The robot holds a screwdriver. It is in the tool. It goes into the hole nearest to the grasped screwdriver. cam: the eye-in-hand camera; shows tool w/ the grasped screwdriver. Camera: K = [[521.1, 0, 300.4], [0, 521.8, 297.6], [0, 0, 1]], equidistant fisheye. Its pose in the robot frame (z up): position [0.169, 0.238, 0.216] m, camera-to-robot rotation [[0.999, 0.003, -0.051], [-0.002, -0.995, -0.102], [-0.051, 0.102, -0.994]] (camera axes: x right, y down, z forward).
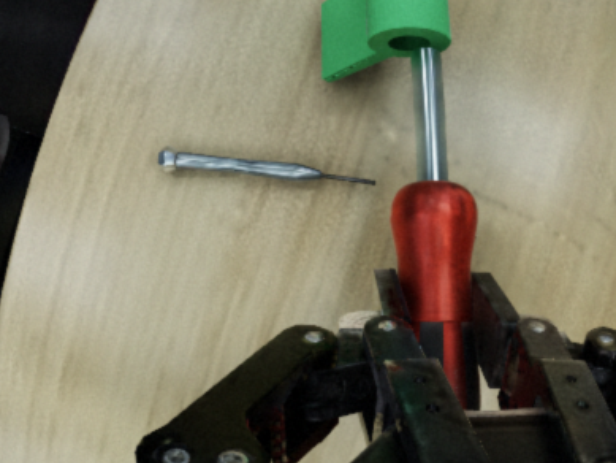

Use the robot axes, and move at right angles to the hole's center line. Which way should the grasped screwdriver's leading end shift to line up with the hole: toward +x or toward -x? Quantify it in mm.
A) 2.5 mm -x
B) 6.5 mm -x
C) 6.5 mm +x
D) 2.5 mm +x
B
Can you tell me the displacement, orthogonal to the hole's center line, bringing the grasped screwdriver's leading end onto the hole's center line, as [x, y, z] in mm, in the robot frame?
[-6.5, 0.0, 5.2]
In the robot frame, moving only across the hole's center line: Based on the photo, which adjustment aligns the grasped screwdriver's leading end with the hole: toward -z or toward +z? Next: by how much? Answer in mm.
5.2 mm +z
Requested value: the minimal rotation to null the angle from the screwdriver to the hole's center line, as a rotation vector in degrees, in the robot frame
[7, 0, 0]
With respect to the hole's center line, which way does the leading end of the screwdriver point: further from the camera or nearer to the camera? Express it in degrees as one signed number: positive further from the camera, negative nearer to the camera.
7
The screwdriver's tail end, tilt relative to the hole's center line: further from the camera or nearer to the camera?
nearer
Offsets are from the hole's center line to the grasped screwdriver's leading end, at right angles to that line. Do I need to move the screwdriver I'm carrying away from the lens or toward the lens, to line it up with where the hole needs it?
I need to move it toward the lens.
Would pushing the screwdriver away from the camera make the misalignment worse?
Yes
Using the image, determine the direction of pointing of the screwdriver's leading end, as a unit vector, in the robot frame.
[0.00, 0.99, -0.12]
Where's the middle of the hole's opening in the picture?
[409, 43]
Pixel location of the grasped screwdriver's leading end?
[425, 53]
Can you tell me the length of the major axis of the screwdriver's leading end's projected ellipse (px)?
30
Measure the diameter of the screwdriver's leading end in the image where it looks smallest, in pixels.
14
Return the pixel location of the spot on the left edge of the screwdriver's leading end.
[410, 54]
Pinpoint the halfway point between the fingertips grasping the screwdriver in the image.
[429, 299]
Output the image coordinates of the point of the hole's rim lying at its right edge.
[430, 43]
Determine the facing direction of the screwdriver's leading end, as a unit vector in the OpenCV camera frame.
[0.00, -1.00, 0.02]
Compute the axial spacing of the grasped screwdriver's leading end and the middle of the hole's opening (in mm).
1.6
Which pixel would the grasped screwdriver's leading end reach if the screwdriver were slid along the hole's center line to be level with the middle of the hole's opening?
[425, 49]
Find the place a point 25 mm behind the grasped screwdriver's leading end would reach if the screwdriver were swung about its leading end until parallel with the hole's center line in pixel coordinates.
[428, 121]
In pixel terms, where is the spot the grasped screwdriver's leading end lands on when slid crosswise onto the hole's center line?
[409, 47]
